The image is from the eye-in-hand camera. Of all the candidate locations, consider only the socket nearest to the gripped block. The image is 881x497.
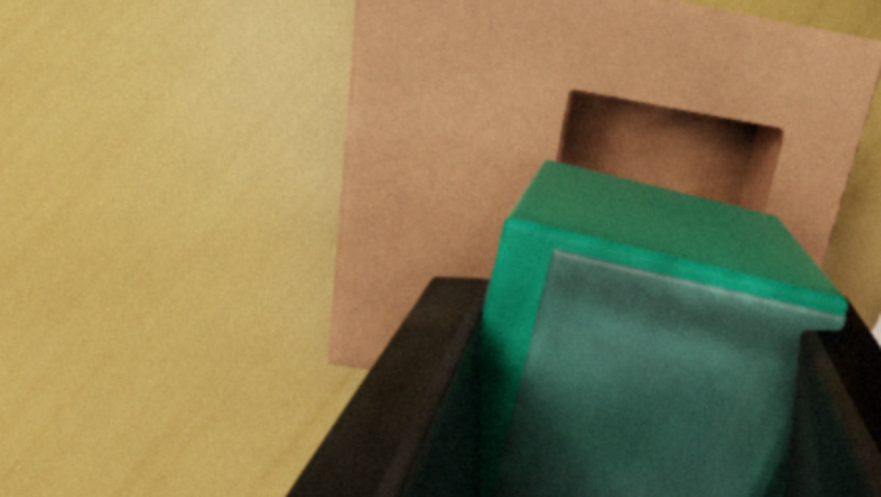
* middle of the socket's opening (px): [656, 215]
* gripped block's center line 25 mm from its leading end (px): [634, 426]
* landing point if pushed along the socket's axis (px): [629, 244]
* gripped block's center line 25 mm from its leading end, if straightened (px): [638, 441]
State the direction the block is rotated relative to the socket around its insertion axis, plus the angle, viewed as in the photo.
clockwise, 3°
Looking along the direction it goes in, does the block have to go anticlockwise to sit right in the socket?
Yes
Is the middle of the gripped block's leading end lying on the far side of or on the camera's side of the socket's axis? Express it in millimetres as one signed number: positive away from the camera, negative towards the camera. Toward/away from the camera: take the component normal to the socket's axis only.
5.0
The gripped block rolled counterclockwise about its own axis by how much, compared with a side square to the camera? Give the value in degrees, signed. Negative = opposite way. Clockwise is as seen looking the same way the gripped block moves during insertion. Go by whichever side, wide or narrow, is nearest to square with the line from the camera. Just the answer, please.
-16
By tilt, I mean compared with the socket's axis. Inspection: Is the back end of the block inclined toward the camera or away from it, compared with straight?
The back end is inclined 4° toward the camera.
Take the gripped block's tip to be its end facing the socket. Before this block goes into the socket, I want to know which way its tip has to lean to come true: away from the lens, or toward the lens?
Toward the lens
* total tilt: 4 degrees
